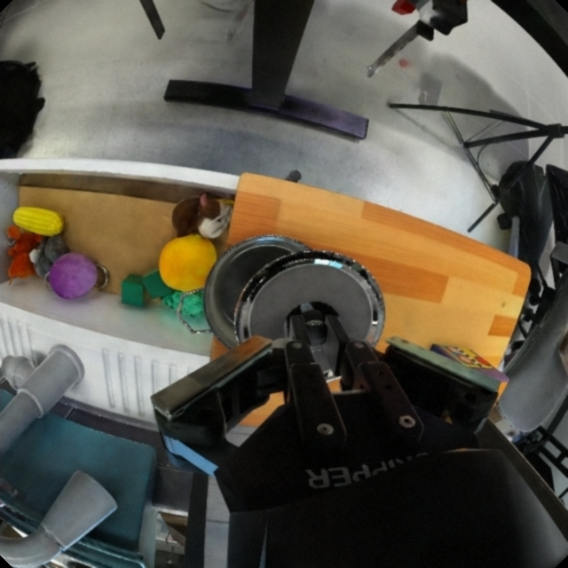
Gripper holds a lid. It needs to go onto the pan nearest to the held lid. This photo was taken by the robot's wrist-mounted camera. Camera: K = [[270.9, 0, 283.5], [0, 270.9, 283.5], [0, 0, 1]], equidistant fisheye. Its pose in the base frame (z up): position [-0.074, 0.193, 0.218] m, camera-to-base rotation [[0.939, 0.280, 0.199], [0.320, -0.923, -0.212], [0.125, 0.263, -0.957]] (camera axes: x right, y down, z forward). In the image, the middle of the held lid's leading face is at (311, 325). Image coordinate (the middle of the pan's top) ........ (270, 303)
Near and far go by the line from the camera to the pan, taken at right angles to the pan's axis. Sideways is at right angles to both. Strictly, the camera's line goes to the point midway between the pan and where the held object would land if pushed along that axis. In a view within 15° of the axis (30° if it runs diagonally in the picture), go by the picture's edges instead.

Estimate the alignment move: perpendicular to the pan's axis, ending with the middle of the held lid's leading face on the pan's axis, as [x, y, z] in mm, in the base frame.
[-24.5, -3.2, 0.0]
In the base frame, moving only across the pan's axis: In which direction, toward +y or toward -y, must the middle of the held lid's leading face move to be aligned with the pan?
-y
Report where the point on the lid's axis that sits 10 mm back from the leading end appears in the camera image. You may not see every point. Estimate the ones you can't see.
(314, 332)
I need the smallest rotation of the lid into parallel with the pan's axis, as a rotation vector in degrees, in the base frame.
[-6, 3, 0]
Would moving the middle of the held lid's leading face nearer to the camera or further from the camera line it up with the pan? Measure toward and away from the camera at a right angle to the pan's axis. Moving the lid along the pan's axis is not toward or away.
nearer
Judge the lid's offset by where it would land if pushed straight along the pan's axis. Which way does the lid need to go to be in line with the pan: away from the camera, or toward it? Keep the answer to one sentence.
It needs to go toward the camera.
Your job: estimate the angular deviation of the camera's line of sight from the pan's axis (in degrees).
19.9
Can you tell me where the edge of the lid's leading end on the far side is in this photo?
(331, 379)
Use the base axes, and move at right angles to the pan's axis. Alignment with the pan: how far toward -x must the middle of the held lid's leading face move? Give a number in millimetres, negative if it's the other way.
24
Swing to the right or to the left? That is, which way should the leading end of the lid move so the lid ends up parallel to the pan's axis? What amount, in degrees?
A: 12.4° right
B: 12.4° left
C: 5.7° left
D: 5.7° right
C
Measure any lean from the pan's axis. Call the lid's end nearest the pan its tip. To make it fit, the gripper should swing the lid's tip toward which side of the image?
Left
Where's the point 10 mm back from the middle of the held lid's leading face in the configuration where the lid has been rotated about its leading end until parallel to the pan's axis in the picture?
(315, 331)
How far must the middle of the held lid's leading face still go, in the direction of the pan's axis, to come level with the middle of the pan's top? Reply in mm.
31 mm
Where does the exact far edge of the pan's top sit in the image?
(293, 357)
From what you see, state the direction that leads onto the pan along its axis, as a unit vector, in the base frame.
[0.00, 0.00, -1.00]
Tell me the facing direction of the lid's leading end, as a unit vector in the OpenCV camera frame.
[-0.05, -0.34, 0.94]
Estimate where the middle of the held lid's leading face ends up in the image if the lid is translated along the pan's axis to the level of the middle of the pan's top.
(302, 308)
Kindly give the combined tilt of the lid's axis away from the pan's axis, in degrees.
6.3
